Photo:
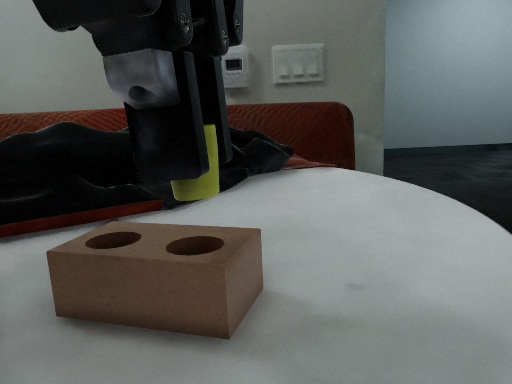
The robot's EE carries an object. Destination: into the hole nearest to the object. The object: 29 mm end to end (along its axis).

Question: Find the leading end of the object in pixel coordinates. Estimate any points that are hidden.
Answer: [197, 195]
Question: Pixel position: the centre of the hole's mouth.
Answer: [195, 245]
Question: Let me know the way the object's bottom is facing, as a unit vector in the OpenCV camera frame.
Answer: [0.10, 0.97, 0.21]
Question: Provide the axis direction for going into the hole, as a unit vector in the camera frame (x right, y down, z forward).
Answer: [0.05, 0.98, 0.21]
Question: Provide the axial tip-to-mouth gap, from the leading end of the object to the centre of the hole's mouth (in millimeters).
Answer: 16 mm
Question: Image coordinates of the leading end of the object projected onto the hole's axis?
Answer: [191, 199]
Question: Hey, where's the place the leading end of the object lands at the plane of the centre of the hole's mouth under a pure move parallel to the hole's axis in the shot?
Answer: [200, 240]
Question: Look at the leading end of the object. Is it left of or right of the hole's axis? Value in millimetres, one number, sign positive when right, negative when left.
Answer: 2
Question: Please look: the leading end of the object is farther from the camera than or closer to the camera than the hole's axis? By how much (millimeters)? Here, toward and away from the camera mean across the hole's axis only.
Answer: Farther, 5 mm
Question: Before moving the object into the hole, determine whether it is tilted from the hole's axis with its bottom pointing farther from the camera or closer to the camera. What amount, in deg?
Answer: Closer, 1°
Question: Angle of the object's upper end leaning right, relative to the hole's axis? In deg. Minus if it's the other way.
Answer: -3
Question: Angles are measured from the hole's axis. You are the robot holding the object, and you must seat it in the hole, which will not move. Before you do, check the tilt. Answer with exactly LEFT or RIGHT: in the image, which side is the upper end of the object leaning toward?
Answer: LEFT
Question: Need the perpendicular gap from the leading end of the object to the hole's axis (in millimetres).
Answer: 5 mm
